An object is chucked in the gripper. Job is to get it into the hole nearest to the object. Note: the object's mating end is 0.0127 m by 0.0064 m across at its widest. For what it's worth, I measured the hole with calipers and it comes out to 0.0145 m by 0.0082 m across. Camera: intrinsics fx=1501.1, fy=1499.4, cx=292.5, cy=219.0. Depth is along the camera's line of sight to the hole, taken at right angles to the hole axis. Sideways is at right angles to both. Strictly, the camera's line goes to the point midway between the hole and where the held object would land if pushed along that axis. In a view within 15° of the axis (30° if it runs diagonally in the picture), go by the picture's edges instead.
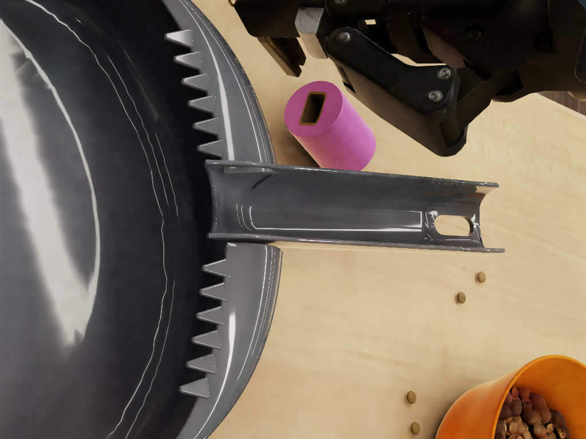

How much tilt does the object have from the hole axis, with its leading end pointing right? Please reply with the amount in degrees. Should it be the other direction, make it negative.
-5.4
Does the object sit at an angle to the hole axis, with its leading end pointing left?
Yes
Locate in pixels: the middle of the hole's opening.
(313, 108)
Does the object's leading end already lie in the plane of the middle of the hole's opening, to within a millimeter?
No
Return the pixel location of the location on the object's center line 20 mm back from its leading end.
(282, 42)
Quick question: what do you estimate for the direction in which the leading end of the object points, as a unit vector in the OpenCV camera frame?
[0.31, 0.45, 0.84]
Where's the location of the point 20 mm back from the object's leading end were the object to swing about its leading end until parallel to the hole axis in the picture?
(276, 42)
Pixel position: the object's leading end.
(297, 68)
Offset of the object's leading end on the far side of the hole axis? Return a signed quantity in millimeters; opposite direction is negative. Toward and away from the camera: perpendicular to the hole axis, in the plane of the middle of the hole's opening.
-5.0
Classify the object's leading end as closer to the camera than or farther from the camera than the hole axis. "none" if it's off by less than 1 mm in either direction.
Closer
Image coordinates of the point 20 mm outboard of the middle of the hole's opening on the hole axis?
(293, 84)
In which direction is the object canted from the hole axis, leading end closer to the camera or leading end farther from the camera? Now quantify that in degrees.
Farther, 4.5 degrees
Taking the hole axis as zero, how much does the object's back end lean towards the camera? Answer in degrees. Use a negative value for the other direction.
4.5
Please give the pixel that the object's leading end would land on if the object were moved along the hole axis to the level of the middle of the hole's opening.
(328, 107)
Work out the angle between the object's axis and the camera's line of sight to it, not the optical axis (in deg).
37.6 degrees
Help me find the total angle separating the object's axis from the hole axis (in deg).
7.0 degrees
